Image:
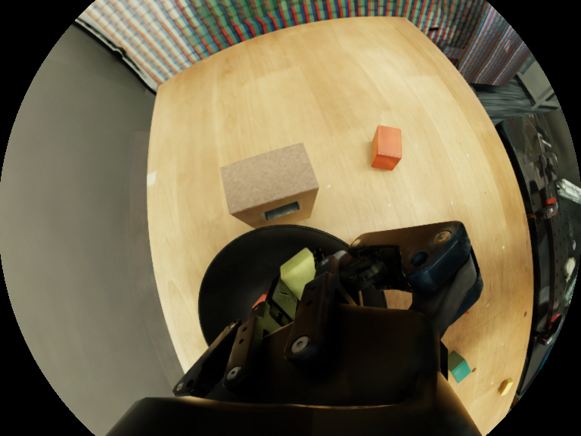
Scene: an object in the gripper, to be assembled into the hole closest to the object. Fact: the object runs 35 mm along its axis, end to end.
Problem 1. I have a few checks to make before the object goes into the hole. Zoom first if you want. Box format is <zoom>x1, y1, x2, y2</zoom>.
<zoom>200, 160, 350, 310</zoom>
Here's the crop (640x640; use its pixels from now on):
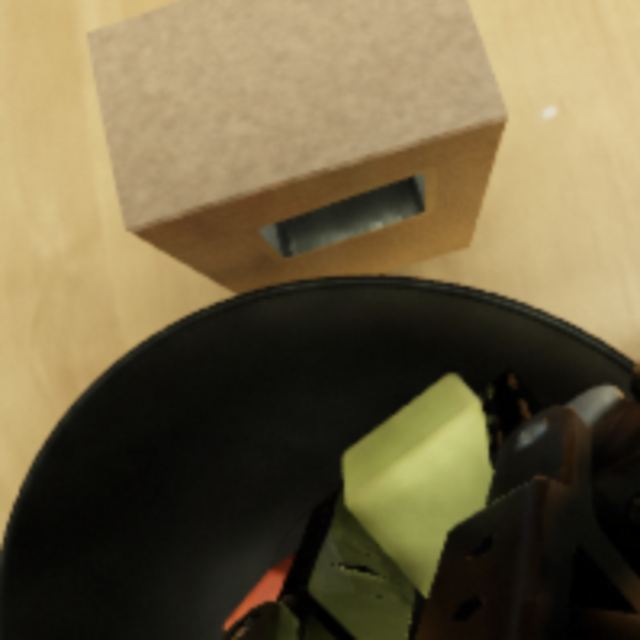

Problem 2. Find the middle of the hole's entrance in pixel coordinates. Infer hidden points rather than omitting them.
(347, 220)

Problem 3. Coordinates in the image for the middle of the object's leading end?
(400, 431)

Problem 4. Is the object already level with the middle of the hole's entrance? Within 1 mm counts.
no

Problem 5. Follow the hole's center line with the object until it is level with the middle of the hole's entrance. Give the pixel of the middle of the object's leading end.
(339, 222)

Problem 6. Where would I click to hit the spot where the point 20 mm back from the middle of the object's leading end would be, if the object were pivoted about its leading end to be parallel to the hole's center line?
(432, 538)

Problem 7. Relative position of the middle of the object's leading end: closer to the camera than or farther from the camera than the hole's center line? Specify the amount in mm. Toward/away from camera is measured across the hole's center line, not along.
Can't tell exactly from this view: somewhere between 2 mm closer and 10 mm farther. A closer look or another angle would help.

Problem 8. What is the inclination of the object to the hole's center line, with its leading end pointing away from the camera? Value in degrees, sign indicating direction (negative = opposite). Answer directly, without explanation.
-14

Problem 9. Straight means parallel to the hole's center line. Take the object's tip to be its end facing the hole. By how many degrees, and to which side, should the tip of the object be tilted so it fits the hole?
24° to the right

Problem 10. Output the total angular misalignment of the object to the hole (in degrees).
27 deg
